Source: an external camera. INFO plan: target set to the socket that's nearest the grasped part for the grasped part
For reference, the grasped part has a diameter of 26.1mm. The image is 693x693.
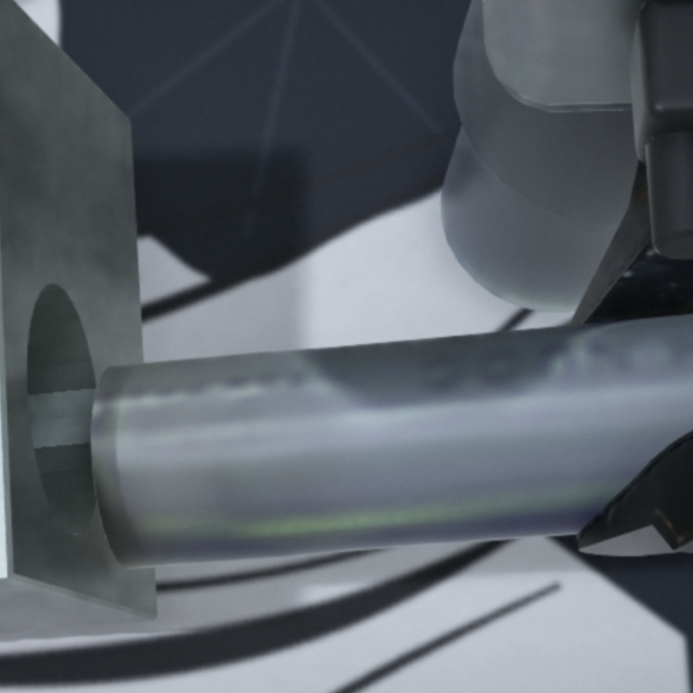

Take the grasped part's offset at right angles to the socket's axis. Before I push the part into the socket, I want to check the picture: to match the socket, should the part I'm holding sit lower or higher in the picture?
higher

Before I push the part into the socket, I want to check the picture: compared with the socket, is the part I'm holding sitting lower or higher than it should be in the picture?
lower

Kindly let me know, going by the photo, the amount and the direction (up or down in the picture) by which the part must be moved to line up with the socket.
Up, 7.9 mm

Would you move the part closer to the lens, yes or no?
Yes
